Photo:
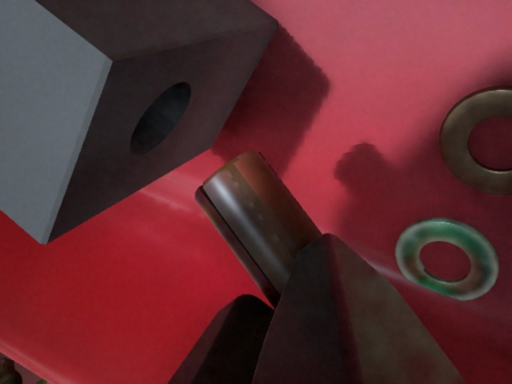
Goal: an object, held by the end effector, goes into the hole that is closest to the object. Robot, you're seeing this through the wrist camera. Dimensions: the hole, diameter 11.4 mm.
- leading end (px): [225, 173]
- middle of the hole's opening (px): [161, 119]
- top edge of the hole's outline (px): [189, 84]
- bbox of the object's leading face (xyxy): [192, 148, 257, 197]
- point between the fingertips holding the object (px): [306, 303]
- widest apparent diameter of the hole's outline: 90 px
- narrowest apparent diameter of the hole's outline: 33 px
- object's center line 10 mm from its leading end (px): [276, 242]
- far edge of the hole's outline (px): [173, 128]
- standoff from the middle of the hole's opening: 12 mm
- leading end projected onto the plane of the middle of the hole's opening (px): [150, 114]

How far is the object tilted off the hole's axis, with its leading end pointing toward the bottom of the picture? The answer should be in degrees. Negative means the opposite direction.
-15

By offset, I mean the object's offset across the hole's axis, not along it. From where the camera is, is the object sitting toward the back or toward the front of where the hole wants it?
front

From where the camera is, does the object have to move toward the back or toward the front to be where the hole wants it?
back
